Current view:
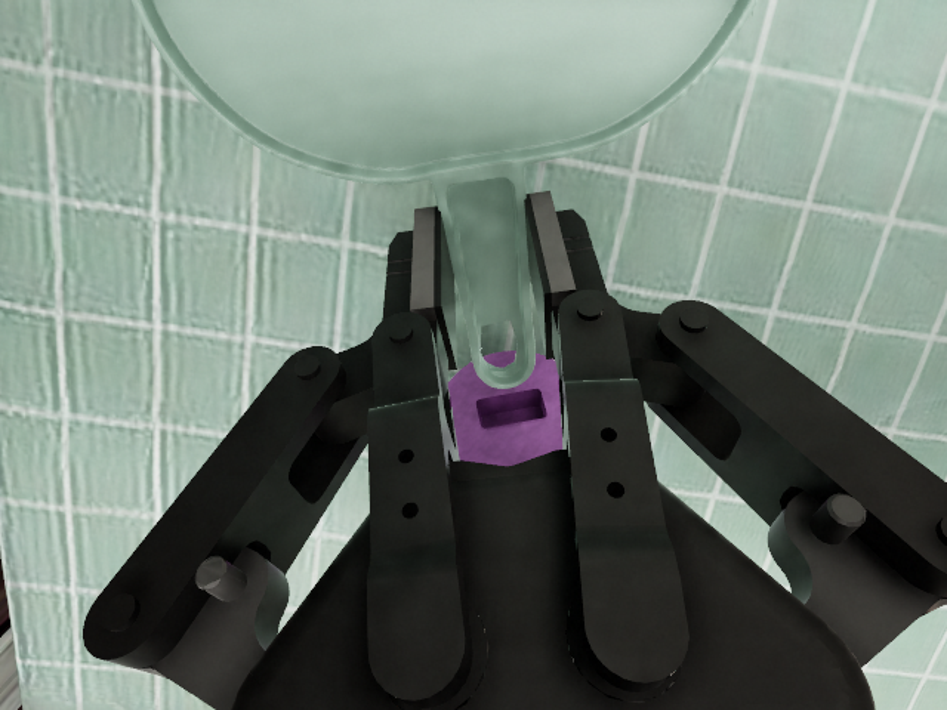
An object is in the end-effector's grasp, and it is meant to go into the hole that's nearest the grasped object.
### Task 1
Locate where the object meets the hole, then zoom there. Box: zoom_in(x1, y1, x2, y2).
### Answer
zoom_in(340, 150, 650, 460)
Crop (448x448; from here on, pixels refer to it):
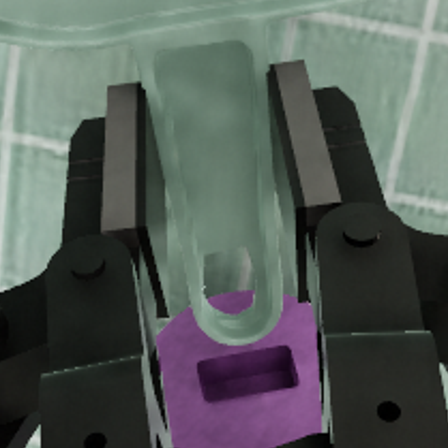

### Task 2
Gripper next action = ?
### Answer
Tilt the object's tail end 4° towards the camera, pivoting on its leading end. Turn it 5° counterclockwise, as seen from its tail end. Then slide it straight in.

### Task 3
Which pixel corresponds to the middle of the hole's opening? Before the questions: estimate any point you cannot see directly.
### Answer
[247, 373]

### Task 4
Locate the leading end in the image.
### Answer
[240, 334]

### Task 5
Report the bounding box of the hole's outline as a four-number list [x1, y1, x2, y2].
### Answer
[195, 343, 300, 404]

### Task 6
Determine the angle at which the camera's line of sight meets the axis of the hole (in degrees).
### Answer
34

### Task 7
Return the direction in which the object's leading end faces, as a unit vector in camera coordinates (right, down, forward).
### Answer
[0.14, 0.68, 0.72]

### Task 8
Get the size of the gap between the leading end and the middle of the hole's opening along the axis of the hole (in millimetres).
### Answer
16.7

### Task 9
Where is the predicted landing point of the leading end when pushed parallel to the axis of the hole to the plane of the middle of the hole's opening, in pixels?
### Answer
[246, 373]

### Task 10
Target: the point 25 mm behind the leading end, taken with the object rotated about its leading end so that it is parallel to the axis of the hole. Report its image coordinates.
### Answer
[231, 264]
